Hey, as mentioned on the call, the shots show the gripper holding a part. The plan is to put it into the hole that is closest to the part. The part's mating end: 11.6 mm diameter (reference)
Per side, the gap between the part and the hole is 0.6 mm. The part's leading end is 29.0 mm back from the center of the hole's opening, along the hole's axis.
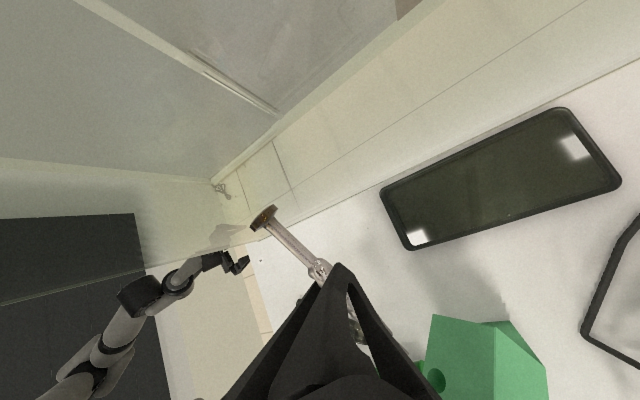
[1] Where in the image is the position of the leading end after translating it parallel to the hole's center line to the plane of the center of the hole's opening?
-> (438, 375)
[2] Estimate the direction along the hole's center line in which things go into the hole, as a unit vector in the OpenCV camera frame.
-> [0.77, 0.62, 0.15]
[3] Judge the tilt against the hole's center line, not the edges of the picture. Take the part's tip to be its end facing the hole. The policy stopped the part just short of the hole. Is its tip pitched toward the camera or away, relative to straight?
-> Its tip is pitched toward the camera.
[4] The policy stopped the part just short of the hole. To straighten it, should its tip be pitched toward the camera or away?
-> Its tip should be pitched away from the camera.
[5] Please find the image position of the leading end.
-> (407, 353)
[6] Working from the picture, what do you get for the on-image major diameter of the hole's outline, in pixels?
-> 26 px
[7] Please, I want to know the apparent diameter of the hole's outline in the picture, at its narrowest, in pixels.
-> 18 px
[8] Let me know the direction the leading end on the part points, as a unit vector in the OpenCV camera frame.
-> [0.71, 0.70, 0.08]
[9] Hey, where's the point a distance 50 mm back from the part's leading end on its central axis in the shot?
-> (352, 302)
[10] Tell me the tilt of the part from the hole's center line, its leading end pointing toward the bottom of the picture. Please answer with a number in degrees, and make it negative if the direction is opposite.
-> 7
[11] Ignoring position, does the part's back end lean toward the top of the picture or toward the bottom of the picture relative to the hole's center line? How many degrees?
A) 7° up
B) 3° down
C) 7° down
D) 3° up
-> A
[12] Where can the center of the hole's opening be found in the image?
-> (436, 380)
